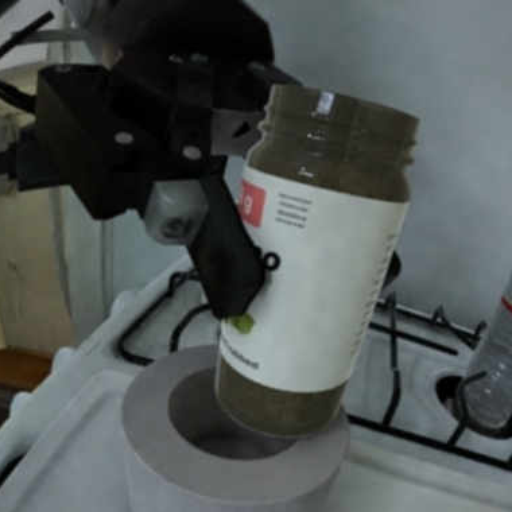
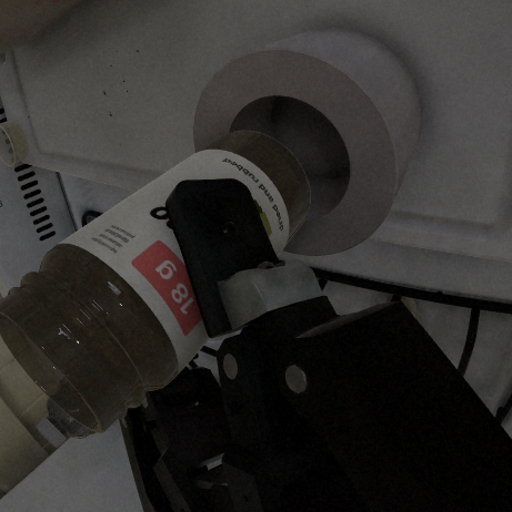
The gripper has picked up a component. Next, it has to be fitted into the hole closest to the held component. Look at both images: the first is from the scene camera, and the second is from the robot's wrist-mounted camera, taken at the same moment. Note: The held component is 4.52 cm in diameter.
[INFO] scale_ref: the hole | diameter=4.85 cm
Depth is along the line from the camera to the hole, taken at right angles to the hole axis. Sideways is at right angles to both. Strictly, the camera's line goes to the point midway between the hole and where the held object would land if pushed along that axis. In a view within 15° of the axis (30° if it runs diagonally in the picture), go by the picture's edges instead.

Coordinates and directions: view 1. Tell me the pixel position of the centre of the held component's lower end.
(276, 396)

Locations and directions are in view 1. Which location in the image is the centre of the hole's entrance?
(237, 407)

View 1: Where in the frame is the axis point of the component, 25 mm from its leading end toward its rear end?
(290, 337)

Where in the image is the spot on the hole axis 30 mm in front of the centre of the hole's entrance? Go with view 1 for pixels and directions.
(249, 334)

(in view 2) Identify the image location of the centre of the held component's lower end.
(257, 184)

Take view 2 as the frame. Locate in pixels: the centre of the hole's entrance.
(284, 161)

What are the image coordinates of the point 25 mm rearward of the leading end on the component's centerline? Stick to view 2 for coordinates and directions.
(221, 217)

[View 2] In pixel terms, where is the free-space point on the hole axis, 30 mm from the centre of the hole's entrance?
(241, 201)

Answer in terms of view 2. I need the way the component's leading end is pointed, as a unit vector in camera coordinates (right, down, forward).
[0.53, -0.40, 0.75]

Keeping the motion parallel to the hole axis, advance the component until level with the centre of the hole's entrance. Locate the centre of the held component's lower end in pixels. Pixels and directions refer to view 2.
(259, 182)

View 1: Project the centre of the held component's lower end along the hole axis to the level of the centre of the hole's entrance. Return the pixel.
(276, 399)

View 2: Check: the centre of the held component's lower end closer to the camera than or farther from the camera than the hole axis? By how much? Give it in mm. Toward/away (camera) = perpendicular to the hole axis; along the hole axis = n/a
15.3 mm farther

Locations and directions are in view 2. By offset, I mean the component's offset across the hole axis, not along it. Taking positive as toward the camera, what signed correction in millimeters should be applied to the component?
+15.3 mm

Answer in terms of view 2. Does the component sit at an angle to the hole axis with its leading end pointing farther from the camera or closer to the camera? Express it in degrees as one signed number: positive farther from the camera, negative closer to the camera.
0

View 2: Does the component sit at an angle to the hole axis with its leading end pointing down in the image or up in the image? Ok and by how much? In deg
0 degrees

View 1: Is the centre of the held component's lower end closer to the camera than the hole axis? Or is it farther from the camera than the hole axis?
Farther

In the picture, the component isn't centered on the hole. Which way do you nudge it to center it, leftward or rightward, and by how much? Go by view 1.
Leftward, 12.8 mm
